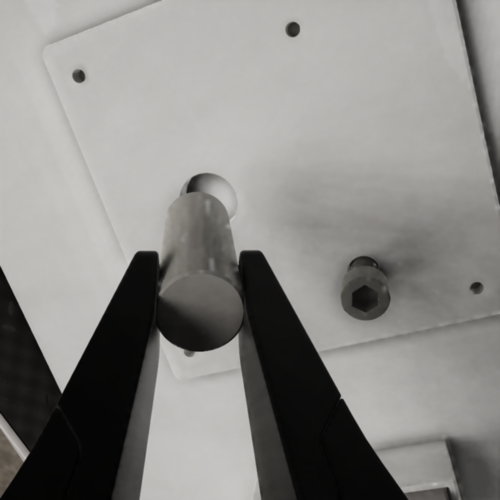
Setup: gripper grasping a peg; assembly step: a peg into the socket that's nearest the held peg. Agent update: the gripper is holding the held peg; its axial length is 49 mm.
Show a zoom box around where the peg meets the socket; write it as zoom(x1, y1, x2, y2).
zoom(20, 140, 280, 400)
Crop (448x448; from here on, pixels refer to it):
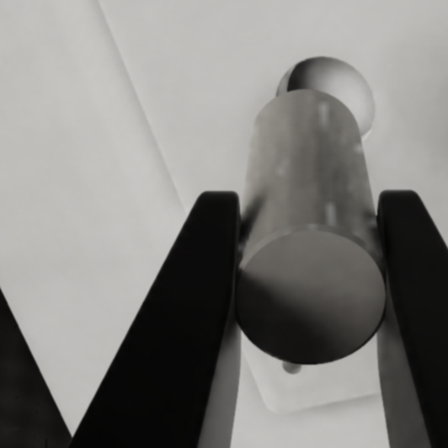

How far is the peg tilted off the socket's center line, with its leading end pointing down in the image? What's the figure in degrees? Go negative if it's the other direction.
-2

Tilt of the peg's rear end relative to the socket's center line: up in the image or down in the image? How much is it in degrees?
Down, 2 degrees

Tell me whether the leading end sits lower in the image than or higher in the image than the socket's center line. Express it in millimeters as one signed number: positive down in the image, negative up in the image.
-1.5

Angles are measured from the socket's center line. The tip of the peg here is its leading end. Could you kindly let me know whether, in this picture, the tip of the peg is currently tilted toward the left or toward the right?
The tip is tilted toward the left.

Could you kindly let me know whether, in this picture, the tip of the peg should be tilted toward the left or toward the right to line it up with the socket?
The tip should be tilted toward the right.

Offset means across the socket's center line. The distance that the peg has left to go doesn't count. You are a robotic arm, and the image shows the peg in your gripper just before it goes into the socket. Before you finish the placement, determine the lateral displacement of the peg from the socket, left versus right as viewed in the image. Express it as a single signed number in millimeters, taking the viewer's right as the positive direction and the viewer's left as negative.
+2.8 mm

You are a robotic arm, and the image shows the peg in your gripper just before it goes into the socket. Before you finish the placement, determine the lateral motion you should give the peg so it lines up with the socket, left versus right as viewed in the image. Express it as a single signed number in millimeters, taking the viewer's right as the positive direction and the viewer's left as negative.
-2.8 mm

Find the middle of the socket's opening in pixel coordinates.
(325, 107)

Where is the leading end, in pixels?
(305, 141)

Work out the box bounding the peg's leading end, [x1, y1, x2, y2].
[250, 88, 360, 192]

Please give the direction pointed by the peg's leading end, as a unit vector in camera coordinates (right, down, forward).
[-0.09, -0.37, 0.92]

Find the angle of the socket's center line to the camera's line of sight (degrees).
21 degrees

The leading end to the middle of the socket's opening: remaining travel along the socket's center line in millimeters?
24.2 mm

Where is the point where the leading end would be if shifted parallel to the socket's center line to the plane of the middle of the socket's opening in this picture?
(341, 99)
